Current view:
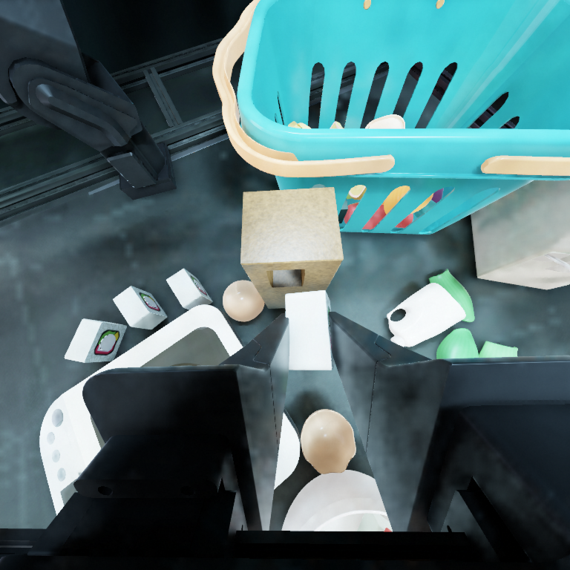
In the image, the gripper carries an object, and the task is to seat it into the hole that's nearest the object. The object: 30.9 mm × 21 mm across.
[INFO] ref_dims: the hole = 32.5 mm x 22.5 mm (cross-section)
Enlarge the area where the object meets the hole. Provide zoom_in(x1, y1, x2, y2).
zoom_in(220, 230, 390, 400)
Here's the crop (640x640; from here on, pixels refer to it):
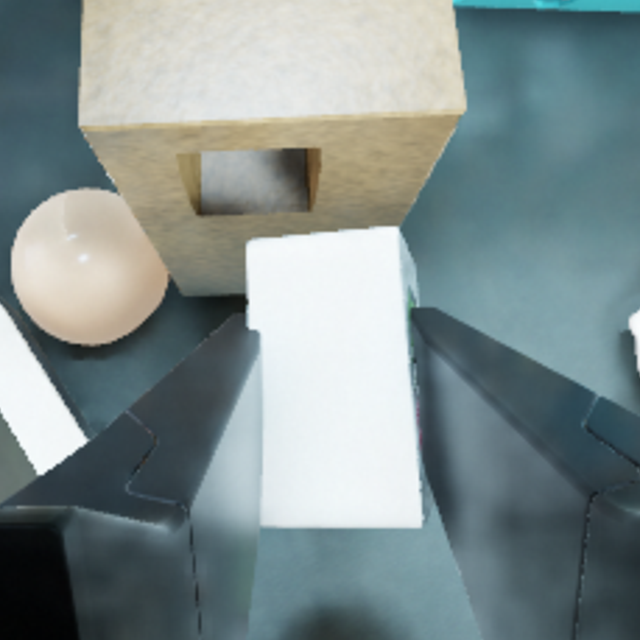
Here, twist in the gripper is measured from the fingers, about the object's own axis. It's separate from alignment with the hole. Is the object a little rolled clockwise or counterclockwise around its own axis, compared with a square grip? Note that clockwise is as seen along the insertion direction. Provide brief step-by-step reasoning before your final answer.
Across its leading end, its midline runs from (273, 258) to (407, 246)
Square in the fingers, that would run from (271, 255) to (406, 249)
So it's rolled about 13° counterclockwise
So: counterclockwise
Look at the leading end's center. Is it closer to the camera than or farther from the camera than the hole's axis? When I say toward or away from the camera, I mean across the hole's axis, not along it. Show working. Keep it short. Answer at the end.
Leading end at (338, 252), hole at (251, 186)
Gap along the axis ≈ 14.8 mm
Pushed straight in, it lands at (332, 159)
Its miss has a component of 22.0 px closer to the camera
Scale that way ≈ 2.13 px/mm
Offset = 22.0 / 2.13 = 10.3 mm
So: closer
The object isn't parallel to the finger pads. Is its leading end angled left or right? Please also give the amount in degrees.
0°
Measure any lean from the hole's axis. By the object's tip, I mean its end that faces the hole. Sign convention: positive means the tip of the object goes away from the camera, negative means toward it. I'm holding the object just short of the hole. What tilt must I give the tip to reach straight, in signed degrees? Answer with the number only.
3
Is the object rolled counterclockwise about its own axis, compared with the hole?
yes
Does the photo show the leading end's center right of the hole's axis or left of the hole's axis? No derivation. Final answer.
right
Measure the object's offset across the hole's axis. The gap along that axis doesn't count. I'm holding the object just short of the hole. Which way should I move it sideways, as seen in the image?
Left.
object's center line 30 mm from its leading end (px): (352, 464)
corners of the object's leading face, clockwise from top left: (244, 237), (396, 222), (415, 264), (295, 274)
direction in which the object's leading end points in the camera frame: [-0.03, -0.97, 0.26]
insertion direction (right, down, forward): [-0.03, -0.95, 0.31]
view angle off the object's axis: 79°
